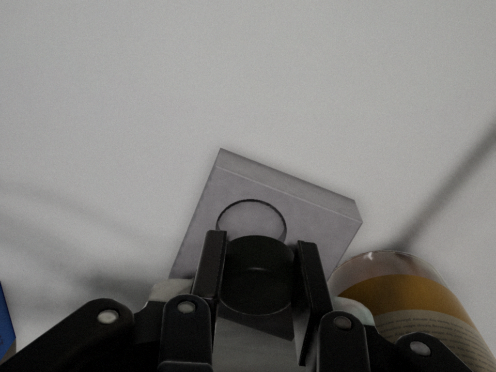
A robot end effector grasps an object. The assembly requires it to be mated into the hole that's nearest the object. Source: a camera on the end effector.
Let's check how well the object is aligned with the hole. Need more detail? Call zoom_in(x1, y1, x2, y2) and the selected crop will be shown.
zoom_in(190, 160, 350, 320)
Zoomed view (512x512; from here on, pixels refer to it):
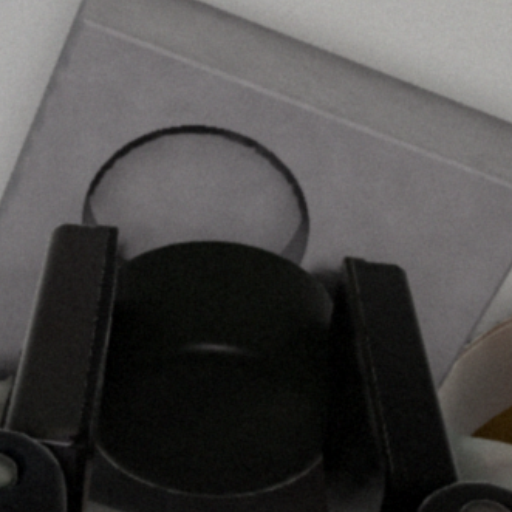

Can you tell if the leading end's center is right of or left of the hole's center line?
Right

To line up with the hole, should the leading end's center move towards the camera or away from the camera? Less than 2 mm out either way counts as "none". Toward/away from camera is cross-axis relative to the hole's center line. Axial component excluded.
none

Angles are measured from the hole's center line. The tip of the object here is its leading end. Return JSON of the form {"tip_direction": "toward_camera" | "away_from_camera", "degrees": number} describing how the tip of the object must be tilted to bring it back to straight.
{"tip_direction": "away_from_camera", "degrees": 16}

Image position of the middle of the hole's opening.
(195, 227)

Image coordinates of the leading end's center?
(213, 322)

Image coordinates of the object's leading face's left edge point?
(90, 316)

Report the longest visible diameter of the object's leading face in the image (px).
246 px

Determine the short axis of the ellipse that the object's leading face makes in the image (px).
158 px

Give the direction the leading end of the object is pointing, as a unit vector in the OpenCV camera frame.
[0.05, -0.66, 0.75]

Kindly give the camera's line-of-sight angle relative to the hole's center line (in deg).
31 deg

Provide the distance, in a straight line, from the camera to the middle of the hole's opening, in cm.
19.0 cm

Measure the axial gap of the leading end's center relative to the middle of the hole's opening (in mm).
22 mm

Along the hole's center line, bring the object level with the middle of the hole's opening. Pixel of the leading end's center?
(216, 225)

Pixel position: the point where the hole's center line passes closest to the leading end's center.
(189, 324)

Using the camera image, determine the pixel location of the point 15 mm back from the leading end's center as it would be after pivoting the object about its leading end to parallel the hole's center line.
(211, 402)

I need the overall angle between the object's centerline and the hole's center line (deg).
16 deg
